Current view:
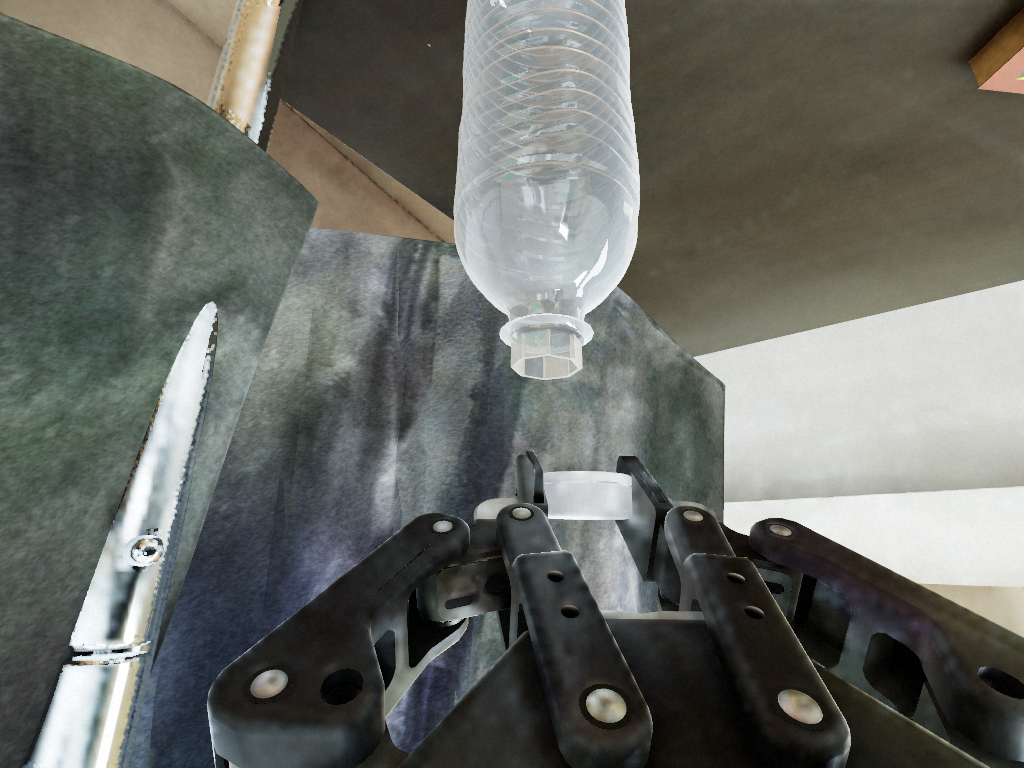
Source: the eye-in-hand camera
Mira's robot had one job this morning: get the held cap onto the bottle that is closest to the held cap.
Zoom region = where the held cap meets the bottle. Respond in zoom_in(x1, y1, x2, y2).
zoom_in(450, 310, 710, 570)
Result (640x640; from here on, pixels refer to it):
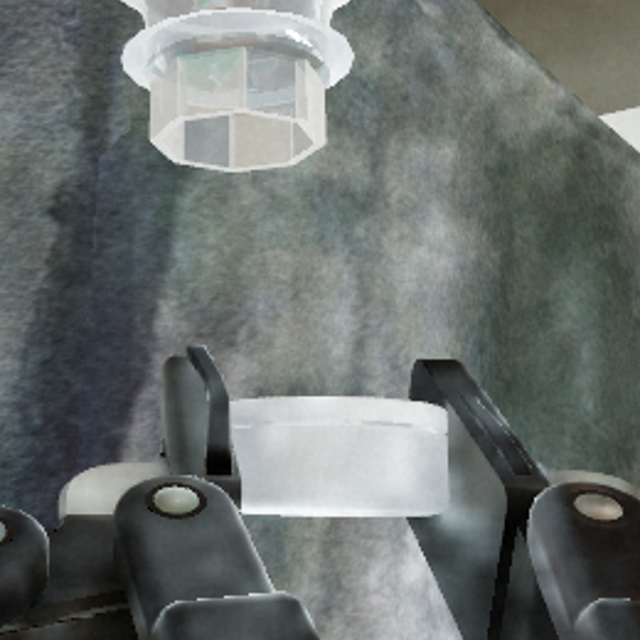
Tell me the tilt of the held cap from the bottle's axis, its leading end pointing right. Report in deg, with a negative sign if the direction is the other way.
0
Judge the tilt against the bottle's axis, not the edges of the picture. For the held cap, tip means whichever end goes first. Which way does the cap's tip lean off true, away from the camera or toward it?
Toward
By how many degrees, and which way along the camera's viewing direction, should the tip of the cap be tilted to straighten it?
3° away from the camera
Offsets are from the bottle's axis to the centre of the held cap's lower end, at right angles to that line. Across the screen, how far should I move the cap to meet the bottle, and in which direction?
10.7 mm to the left
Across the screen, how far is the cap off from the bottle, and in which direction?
10.7 mm to the right
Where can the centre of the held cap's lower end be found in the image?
(326,409)
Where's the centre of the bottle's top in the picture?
(238,142)
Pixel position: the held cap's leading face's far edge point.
(323,421)
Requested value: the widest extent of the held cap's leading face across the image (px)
236
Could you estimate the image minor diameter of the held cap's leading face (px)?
26
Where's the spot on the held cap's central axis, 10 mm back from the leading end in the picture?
(327,493)
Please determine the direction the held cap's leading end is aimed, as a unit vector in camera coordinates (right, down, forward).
[0.02, -0.96, 0.28]
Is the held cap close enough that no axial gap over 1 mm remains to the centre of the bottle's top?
no
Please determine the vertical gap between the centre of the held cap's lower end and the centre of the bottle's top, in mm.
35.5
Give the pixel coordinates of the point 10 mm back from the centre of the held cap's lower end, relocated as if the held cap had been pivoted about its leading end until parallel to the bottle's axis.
(328,493)
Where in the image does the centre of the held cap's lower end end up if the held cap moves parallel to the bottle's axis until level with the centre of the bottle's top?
(319,140)
